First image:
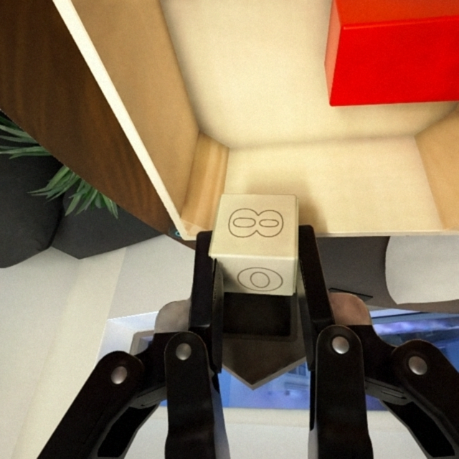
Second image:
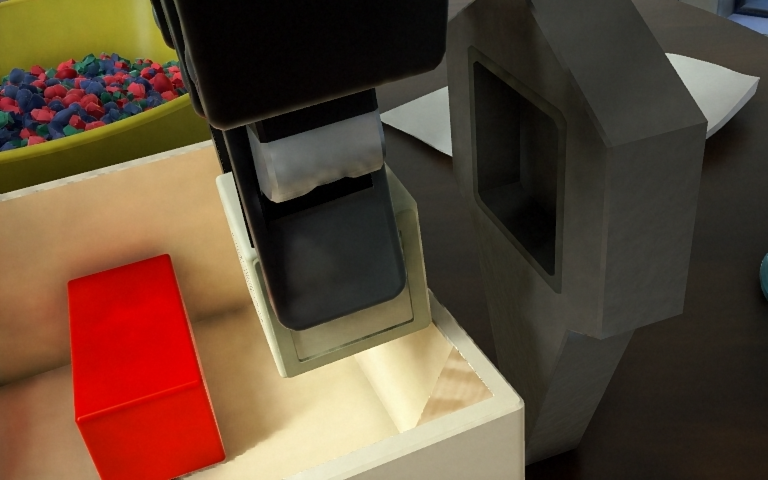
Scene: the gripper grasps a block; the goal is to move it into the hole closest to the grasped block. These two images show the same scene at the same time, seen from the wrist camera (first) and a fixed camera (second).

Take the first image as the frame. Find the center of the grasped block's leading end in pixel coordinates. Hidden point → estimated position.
(259, 263)

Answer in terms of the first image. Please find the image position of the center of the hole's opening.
(255, 300)

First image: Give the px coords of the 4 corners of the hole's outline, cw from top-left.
(223, 269), (291, 271), (292, 336), (216, 332)

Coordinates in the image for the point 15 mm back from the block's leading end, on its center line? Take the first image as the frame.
(258, 244)

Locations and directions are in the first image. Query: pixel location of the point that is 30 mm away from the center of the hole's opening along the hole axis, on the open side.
(253, 273)

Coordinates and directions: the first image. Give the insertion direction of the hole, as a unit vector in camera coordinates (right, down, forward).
[0.09, 0.54, 0.83]

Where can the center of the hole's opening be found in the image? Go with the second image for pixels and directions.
(512, 165)

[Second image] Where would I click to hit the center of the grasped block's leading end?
(397, 226)

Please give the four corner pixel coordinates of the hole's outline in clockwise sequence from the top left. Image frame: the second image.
(472, 56), (558, 123), (555, 282), (478, 197)

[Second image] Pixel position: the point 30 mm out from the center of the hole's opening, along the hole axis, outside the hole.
(361, 205)

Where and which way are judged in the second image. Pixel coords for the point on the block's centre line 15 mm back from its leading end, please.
(322, 250)

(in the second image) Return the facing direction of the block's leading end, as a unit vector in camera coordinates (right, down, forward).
[0.93, -0.31, 0.20]

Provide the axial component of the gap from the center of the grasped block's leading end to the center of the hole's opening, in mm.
23.1

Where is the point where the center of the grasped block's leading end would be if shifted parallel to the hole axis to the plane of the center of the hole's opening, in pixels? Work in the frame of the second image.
(508, 196)

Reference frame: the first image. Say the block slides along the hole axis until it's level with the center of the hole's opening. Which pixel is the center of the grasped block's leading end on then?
(260, 285)

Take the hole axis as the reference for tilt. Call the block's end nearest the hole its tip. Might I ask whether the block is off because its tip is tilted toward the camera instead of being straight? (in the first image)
Yes

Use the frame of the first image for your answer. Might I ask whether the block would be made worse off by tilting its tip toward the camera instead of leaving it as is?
Yes

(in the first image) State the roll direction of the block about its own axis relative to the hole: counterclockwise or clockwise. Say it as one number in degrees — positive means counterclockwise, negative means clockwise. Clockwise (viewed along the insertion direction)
-1.6

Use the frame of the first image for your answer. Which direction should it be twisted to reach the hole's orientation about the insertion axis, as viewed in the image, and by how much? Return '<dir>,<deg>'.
counterclockwise,1.6

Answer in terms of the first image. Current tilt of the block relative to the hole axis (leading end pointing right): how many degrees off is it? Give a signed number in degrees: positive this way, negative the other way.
+1.0

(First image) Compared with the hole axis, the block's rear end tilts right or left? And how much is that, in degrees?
1.0° left

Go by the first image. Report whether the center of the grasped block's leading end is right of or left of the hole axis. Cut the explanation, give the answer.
Right

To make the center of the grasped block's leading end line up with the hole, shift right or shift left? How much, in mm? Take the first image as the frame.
2.8 mm left

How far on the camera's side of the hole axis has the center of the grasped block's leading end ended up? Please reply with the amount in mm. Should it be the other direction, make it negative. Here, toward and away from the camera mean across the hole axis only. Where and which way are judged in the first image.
-7.7
